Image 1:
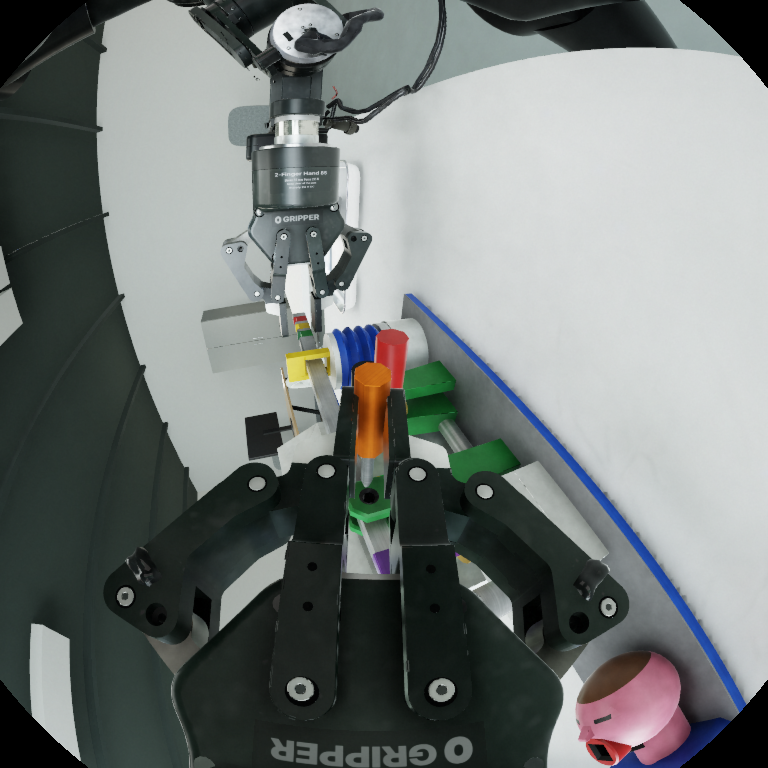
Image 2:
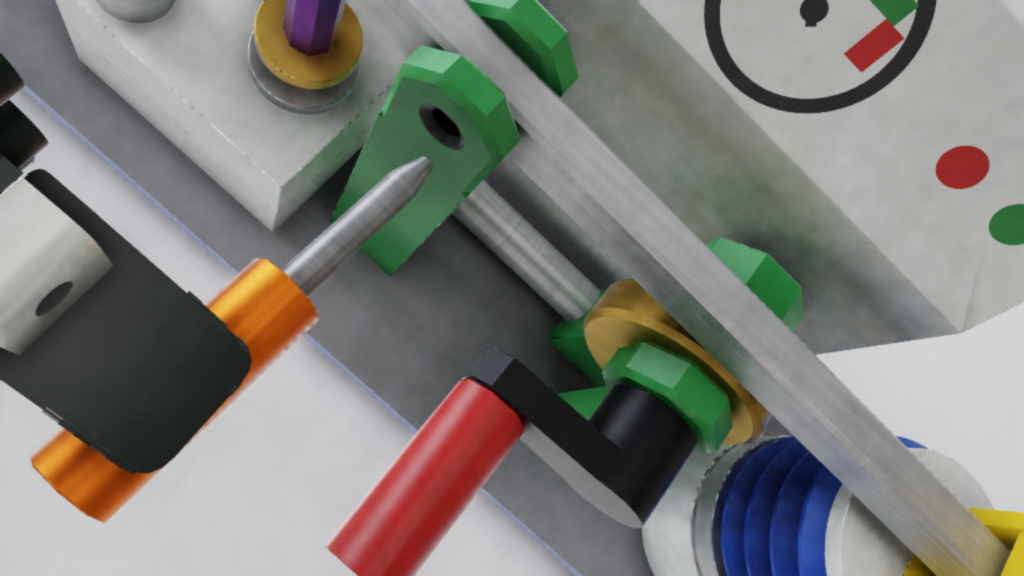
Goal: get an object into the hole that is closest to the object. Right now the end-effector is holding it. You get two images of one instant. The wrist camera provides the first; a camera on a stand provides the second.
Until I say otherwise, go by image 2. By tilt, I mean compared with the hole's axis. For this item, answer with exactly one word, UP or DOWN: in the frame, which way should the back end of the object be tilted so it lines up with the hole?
DOWN
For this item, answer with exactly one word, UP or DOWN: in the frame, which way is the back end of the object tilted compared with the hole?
UP
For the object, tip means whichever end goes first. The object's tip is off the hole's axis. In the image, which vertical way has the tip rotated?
Down
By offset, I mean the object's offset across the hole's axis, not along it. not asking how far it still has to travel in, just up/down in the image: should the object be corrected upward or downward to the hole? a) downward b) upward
b
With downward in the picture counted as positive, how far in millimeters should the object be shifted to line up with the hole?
-2.6 mm
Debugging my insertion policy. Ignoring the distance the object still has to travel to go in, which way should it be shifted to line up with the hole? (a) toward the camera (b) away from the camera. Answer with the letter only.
b
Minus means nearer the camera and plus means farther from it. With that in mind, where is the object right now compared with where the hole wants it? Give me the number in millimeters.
-1.0 mm
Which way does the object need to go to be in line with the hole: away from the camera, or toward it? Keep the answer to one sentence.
It needs to go away from the camera.
